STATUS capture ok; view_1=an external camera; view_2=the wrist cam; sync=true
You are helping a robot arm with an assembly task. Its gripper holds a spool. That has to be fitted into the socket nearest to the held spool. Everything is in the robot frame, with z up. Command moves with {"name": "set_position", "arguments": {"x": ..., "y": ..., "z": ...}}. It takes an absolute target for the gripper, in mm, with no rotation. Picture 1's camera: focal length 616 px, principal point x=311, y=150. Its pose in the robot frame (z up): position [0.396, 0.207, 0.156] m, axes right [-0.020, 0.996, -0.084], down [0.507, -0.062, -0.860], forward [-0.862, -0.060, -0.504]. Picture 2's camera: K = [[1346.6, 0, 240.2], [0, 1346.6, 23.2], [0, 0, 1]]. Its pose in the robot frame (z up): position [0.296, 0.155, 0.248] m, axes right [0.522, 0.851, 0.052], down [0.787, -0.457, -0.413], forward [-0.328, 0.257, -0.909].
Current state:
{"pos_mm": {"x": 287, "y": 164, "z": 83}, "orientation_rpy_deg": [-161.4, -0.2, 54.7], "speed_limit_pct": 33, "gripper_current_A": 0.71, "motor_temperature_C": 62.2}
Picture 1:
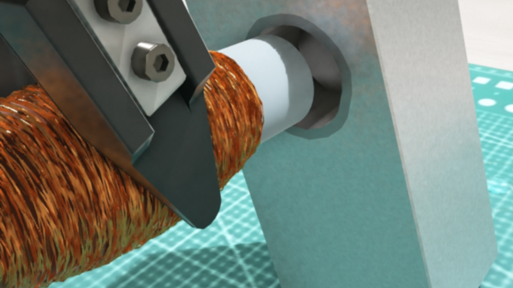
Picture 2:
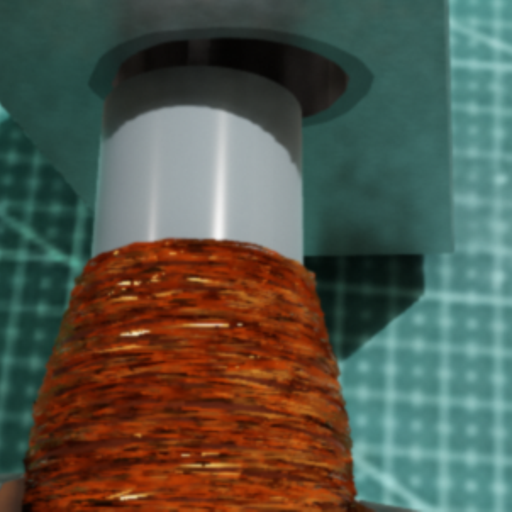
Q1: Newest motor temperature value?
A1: 62.2 C
